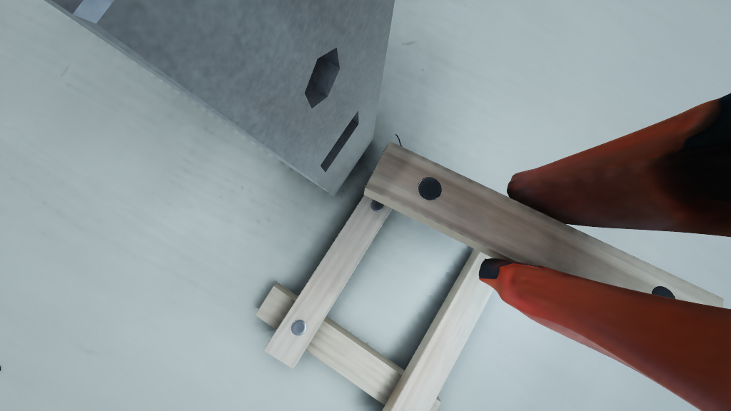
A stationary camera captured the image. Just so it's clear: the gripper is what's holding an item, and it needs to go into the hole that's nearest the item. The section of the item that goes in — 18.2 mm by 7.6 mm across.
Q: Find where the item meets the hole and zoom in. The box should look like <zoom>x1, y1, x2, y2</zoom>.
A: <zoom>280, 20, 640, 380</zoom>
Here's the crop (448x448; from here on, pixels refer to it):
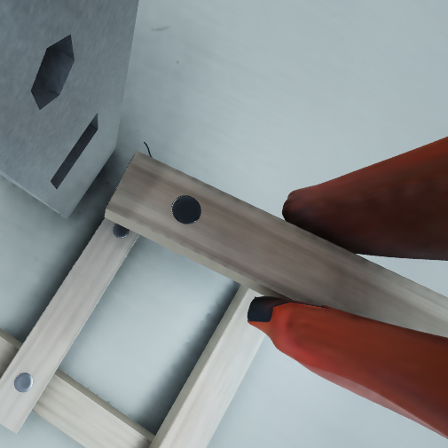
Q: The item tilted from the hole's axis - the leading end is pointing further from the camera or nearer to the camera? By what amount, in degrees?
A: Further, 1.4 degrees
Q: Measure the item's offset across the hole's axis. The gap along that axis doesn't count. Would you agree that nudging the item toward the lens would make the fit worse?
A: Yes
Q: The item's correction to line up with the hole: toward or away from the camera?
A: Away
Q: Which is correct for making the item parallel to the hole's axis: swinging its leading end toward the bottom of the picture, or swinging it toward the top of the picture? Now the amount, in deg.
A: Up, 8.0 degrees
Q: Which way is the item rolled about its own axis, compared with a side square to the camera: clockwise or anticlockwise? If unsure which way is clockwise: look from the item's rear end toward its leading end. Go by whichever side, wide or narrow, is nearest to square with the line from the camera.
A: Clockwise
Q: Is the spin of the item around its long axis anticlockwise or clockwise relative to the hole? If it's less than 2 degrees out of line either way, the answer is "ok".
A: Clockwise
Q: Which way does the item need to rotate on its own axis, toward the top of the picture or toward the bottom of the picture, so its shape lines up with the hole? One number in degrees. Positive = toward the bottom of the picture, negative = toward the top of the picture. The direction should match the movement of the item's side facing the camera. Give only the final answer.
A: 11.0
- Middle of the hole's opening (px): x=75, y=153
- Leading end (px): x=119, y=184
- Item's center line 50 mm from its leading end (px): x=296, y=268
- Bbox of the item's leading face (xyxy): [103, 149, 136, 217]
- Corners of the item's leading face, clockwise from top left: x=136, y=149, x=131, y=163, x=103, y=217, x=105, y=208
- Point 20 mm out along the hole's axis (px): x=136, y=193
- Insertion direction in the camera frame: [-0.83, -0.56, 0.01]
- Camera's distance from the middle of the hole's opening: 8.0 cm
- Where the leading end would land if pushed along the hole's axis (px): x=72, y=152
